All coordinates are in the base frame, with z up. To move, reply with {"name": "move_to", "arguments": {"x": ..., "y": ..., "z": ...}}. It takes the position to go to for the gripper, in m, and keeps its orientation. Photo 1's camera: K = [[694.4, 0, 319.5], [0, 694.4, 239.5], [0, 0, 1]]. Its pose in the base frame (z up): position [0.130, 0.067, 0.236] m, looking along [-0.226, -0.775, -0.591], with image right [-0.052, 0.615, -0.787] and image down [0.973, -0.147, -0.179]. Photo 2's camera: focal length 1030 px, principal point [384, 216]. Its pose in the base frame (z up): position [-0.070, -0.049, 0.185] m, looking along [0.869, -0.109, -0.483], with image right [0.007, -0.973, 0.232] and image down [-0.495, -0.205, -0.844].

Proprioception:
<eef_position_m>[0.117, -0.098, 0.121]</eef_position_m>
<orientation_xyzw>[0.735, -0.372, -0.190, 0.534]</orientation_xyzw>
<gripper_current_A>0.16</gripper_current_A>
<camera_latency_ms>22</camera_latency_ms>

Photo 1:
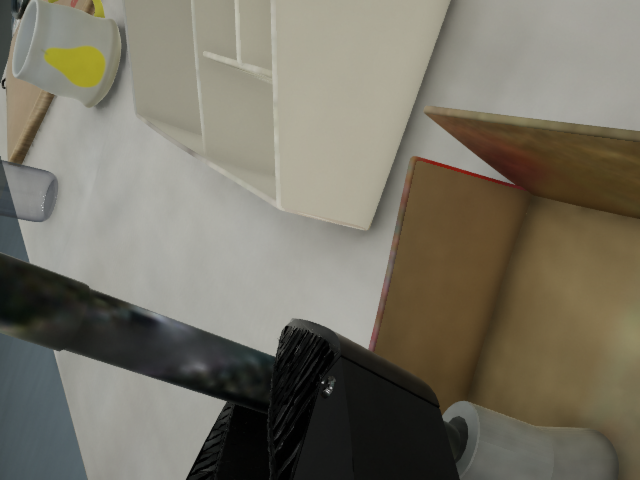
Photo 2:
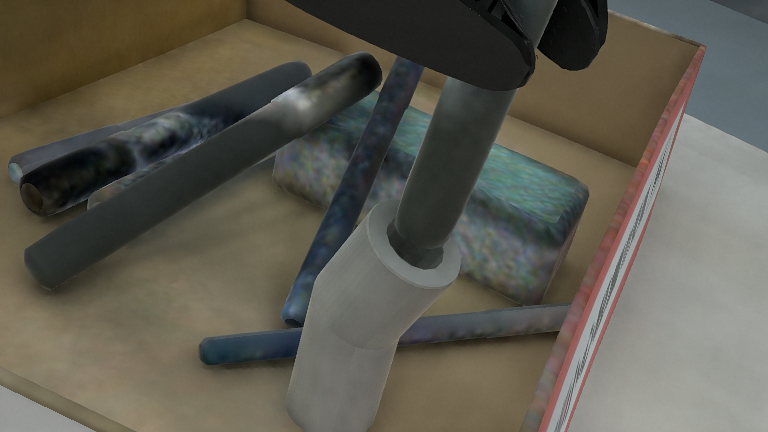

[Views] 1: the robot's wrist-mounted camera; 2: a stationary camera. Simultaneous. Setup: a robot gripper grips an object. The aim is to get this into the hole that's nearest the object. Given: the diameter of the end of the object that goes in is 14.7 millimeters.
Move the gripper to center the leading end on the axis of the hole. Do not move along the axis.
{"name": "move_to", "arguments": {"x": 0.115, "y": -0.098, "z": 0.121}}
